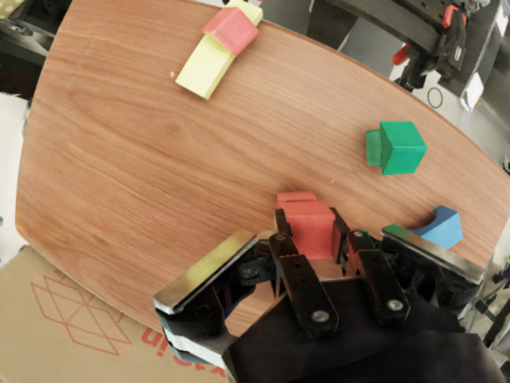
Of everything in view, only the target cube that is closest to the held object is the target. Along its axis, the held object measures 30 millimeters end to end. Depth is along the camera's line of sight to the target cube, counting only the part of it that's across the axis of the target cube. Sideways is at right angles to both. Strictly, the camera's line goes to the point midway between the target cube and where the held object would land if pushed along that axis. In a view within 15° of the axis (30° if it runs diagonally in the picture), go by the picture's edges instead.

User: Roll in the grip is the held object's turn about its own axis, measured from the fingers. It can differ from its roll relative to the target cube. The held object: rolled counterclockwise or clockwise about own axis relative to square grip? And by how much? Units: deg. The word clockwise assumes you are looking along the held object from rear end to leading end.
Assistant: 0°
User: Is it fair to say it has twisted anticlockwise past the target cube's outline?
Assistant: No
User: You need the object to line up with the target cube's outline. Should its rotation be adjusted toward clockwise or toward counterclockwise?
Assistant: It should be adjusted toward counterclockwise.
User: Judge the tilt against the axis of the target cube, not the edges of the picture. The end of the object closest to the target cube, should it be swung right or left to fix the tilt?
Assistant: It should be swung right.
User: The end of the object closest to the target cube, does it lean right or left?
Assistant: It leans left.
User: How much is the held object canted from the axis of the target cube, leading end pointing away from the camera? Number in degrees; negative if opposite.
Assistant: -4
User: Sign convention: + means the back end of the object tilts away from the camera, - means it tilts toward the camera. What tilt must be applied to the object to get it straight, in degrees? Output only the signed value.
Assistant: -4
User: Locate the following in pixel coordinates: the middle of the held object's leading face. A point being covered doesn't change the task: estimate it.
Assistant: [302, 221]
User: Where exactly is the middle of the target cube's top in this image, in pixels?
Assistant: [298, 219]
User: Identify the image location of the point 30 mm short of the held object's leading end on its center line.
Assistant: [310, 237]
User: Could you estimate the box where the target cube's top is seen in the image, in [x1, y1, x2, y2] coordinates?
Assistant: [277, 198, 318, 239]
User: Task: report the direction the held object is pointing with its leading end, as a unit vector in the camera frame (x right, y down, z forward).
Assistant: [0.01, -0.22, 0.98]
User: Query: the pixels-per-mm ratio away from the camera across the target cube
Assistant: 1.3
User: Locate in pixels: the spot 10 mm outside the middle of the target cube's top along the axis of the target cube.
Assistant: [300, 223]
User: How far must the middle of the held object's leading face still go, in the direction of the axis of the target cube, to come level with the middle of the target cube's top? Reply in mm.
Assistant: 6.9 mm
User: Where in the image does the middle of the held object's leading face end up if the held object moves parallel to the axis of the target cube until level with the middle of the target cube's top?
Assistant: [301, 218]
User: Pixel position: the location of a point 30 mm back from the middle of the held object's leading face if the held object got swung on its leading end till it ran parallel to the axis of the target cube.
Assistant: [307, 235]
